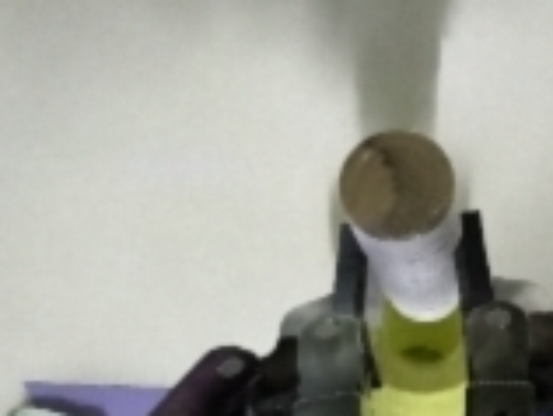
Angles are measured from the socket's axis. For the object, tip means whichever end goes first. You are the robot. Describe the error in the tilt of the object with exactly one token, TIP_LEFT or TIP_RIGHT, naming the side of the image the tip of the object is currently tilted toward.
TIP_RIGHT
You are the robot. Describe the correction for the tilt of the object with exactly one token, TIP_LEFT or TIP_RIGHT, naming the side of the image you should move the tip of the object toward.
TIP_LEFT
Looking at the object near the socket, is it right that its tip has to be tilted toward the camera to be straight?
Yes
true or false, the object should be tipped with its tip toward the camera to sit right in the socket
true
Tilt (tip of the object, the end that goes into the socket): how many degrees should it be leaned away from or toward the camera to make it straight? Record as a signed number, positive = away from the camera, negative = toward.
-18°
